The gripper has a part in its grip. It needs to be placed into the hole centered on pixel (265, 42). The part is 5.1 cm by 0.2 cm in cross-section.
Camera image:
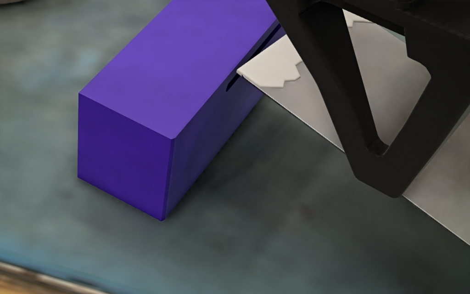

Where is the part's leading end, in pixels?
(289, 33)
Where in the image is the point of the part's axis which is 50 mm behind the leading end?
(419, 125)
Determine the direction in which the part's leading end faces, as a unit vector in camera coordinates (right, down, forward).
[-0.74, -0.58, 0.34]
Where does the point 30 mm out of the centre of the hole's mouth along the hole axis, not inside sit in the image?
(350, 81)
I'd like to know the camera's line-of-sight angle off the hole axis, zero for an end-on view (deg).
75.4°
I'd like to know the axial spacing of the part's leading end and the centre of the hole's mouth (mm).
7 mm
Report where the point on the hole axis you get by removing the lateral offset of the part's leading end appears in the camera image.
(285, 51)
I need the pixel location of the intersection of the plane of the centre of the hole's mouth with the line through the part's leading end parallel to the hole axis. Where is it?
(268, 23)
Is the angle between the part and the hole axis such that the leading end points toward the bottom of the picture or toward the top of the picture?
Up
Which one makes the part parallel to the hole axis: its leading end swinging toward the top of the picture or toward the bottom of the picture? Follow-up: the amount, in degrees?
Down, 10.2°
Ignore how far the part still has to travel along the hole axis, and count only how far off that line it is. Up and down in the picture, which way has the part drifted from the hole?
Up
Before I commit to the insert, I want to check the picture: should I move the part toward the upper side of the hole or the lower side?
Move it toward the lower side in the picture.
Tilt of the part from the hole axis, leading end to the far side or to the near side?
Far side
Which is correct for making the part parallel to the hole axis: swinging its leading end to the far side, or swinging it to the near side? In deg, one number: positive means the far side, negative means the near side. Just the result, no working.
-7.9
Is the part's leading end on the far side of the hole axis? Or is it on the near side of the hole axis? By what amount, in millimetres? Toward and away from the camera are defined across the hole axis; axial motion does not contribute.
Near side, 6 mm
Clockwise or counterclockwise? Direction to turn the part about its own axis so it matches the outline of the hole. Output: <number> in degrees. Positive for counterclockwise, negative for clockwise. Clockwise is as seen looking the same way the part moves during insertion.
-1.4
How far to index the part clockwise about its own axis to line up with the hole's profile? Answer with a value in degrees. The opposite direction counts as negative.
1.4
